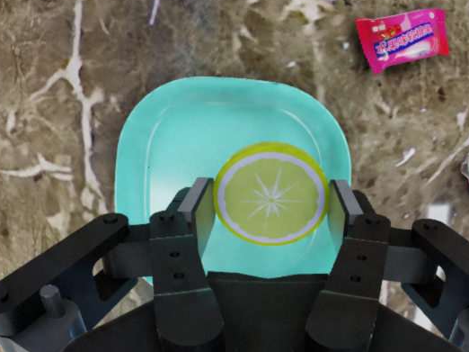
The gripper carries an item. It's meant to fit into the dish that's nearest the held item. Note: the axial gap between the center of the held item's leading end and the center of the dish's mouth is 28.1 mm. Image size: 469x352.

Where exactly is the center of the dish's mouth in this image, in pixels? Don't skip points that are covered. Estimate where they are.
(226, 201)

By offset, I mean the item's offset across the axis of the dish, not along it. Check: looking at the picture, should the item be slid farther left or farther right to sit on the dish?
Farther left

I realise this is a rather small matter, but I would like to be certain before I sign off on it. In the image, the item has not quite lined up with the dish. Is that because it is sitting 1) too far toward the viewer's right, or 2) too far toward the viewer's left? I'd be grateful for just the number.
1

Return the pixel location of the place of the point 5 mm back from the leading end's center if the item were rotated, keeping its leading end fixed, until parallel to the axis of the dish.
(271, 193)

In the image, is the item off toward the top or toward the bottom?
Top

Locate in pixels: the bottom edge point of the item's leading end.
(271, 235)

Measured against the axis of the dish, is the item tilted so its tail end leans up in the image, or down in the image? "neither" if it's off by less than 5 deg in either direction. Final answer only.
down

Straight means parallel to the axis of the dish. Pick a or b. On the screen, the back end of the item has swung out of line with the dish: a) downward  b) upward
a

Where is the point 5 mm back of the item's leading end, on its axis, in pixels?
(271, 197)

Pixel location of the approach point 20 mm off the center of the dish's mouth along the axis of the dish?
(221, 210)

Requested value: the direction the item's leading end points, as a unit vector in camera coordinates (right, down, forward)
[0.01, -0.27, 0.96]

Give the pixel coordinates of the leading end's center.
(271, 191)

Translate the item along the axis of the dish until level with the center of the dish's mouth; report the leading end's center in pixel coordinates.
(271, 181)
